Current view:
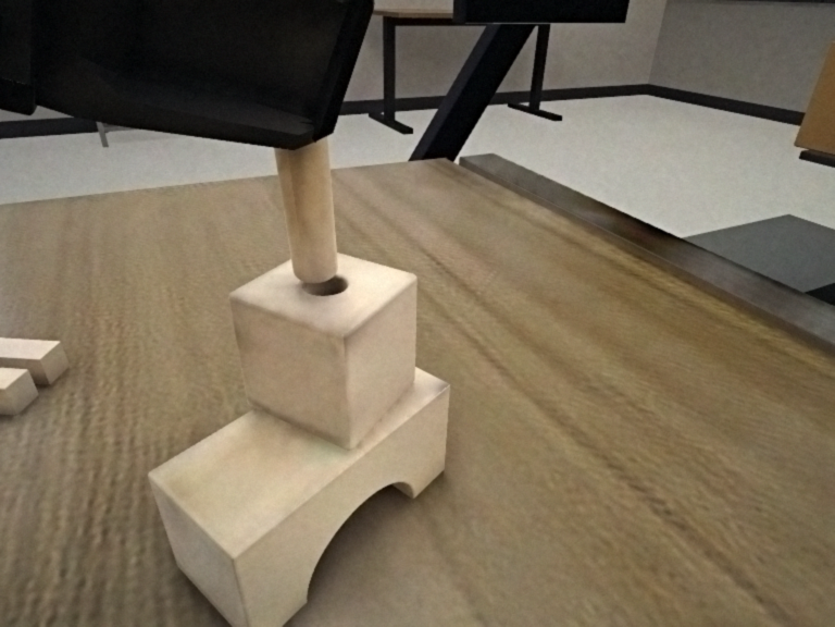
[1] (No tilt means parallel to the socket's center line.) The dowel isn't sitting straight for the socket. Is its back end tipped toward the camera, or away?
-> Toward
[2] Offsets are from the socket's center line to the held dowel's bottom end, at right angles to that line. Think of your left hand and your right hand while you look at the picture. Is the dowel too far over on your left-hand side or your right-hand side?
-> It's too far over on the left-hand side.
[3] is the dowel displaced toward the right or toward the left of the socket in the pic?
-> toward the left
